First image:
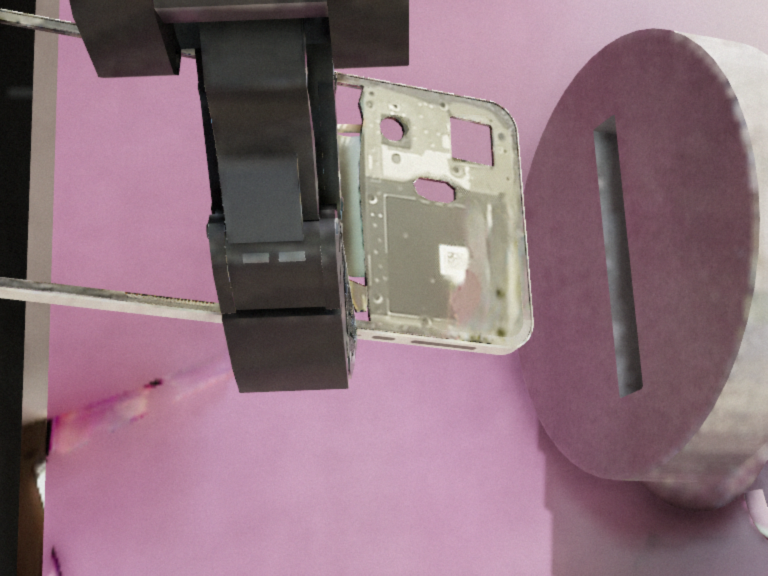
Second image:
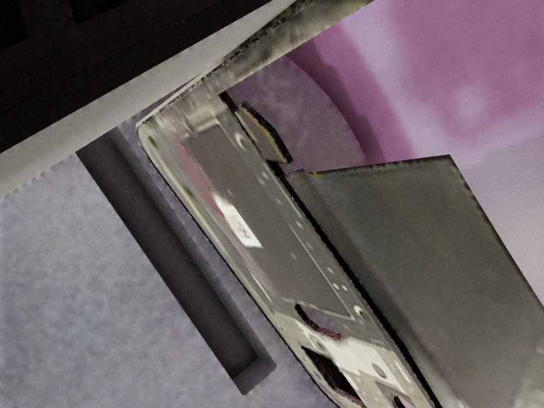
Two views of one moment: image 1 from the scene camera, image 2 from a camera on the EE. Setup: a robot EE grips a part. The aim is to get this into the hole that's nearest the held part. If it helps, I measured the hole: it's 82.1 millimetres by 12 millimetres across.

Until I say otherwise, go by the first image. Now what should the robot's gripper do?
Swing the part's tail end 2° toward the bottom of the picture, pivoting on its leading end. Turn it 4° clockwise, as seen from its tail end. Move the part 4 mm toward the bottom of the picture and 8 mm to the near side. Then slide it straight in.
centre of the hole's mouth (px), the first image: (617, 253)
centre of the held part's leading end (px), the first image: (521, 228)
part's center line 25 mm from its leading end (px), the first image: (441, 215)
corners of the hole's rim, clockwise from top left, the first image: (593, 129), (614, 113), (643, 388), (619, 398)
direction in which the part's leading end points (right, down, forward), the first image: [0.92, 0.12, 0.38]
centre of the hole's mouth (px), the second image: (175, 255)
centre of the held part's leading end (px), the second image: (246, 270)
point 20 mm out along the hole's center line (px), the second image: (197, 258)
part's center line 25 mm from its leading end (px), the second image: (300, 281)
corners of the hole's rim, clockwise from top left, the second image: (58, 128), (102, 104), (277, 366), (243, 396)
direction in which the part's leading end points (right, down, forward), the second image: [-0.42, 0.02, 0.91]
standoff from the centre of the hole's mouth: 27 mm
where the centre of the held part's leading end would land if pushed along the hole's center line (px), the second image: (209, 264)
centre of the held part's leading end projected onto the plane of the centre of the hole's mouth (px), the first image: (604, 237)

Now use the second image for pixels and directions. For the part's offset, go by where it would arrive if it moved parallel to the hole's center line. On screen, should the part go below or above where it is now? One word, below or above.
above

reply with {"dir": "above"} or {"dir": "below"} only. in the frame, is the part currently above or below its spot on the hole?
{"dir": "below"}
